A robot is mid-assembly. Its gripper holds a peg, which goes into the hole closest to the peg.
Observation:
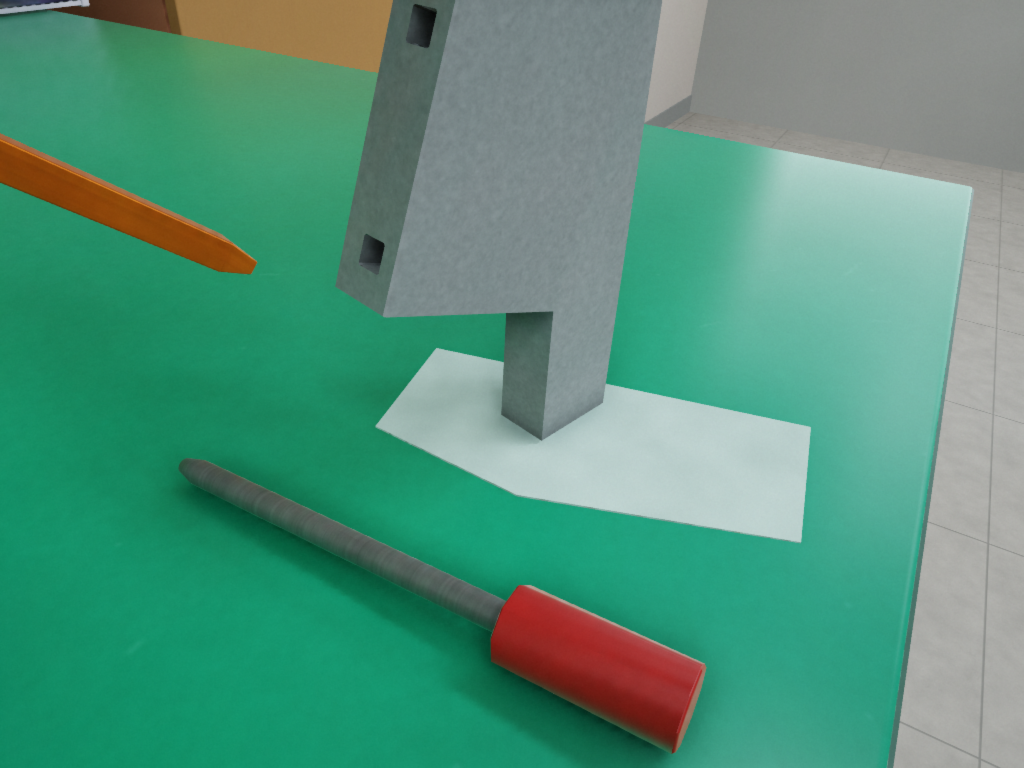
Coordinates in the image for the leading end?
[251, 266]
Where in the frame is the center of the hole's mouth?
[371, 254]
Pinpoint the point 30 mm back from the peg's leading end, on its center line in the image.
[58, 183]
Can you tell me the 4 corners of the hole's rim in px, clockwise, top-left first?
[364, 233], [385, 243], [378, 275], [358, 264]
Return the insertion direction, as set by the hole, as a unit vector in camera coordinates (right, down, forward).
[0.65, -0.10, 0.76]
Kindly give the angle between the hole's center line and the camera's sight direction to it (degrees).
51°
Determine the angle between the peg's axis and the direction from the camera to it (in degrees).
58°
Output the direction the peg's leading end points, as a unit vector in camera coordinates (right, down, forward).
[0.55, 0.23, 0.80]
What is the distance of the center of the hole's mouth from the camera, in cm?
13.1 cm
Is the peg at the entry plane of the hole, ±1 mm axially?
No
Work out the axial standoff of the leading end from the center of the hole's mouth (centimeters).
1.8 cm
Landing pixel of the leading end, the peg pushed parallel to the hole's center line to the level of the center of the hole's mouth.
[342, 268]
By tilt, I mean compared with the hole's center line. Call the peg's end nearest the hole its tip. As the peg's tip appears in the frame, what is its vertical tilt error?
Tip tilted down
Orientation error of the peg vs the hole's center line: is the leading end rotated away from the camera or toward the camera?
Away
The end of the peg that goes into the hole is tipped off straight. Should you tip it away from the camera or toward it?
toward
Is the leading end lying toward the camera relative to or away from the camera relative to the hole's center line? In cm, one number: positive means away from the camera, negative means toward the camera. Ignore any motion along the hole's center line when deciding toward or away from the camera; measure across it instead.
+0.8
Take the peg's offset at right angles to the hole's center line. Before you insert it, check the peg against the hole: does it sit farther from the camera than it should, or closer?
Farther
